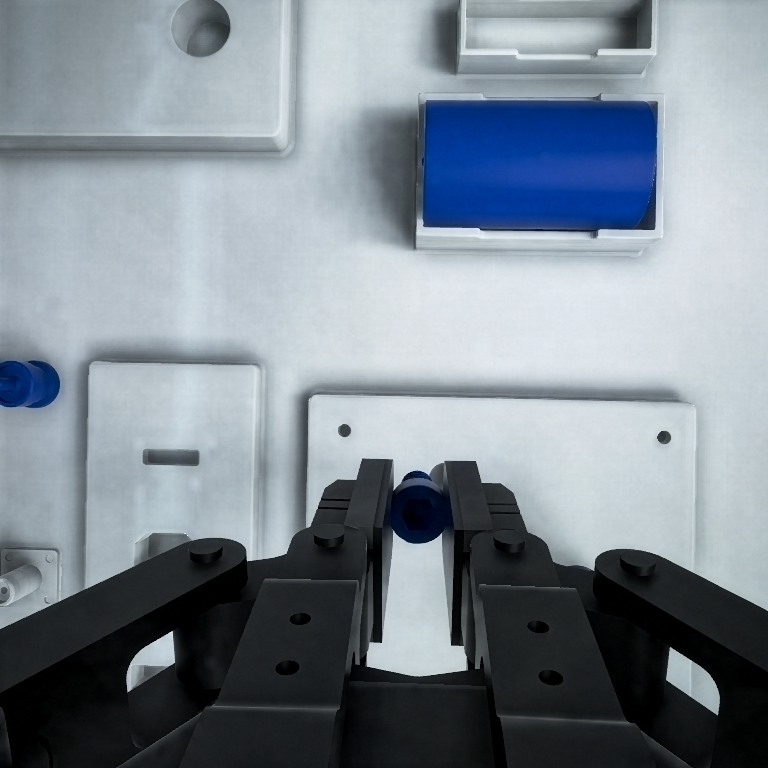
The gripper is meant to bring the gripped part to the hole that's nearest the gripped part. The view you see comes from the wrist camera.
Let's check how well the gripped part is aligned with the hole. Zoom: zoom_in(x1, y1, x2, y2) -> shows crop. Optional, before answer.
zoom_in(340, 410, 500, 570)
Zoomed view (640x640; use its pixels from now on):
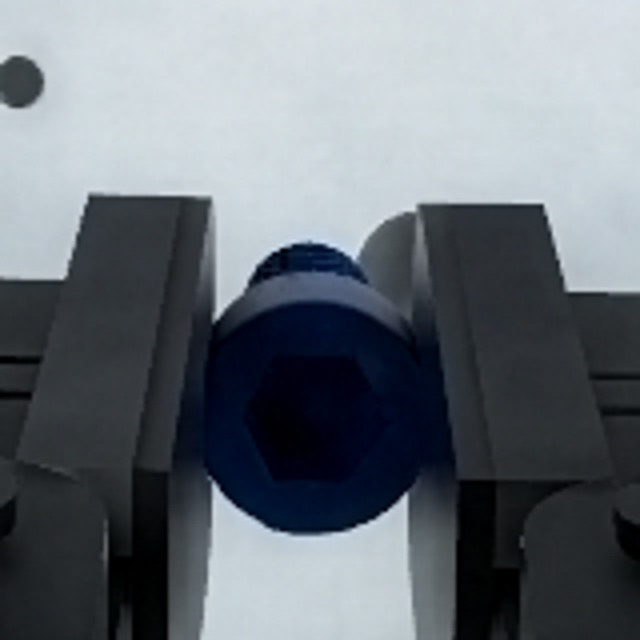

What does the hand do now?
Swing the gripped part's tail end 4° up in the image, pivoting on its leading end. Shift the gripped part 7.9 mm right and 1.4 mm down in the image. Then guide it straight in.

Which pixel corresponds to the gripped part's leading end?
(307, 305)

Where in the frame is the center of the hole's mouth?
(417, 275)

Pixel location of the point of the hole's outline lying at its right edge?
(480, 275)

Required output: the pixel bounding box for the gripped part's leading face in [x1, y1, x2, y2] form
[241, 240, 373, 370]

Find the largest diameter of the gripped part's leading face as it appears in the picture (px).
132 px

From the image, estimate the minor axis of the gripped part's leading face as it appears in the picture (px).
127 px

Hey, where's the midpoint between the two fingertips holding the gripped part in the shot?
(313, 419)

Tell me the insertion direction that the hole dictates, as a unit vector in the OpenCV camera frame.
[0.04, 0.01, 1.00]

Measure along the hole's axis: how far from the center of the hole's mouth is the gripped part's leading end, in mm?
Unclear when looking along the axis: roughly 12 to 34 mm. A look from the side would settle it.

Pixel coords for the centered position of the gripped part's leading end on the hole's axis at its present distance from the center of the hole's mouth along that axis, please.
(435, 329)

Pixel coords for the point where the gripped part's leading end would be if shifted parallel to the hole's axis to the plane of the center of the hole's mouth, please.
(307, 254)
